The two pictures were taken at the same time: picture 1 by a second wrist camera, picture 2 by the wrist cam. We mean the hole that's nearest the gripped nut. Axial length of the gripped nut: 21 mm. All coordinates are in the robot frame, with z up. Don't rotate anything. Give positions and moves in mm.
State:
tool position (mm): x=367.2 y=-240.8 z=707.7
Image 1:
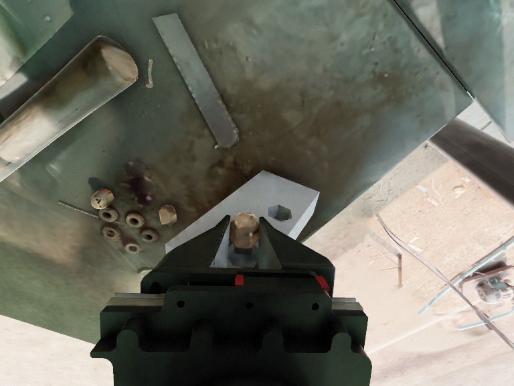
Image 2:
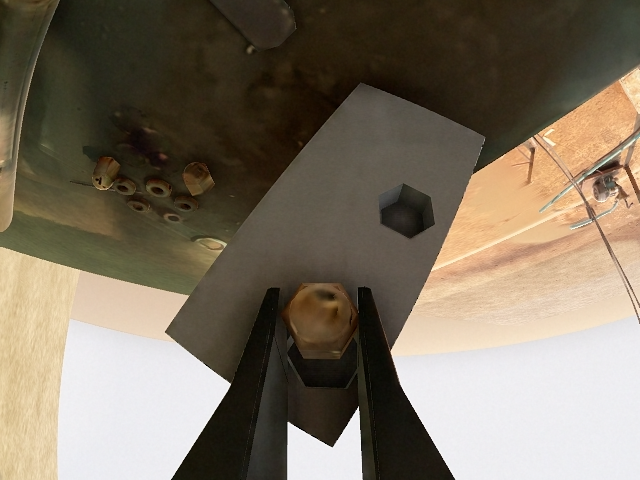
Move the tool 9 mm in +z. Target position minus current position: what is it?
x=0.0 y=0.0 z=9.0
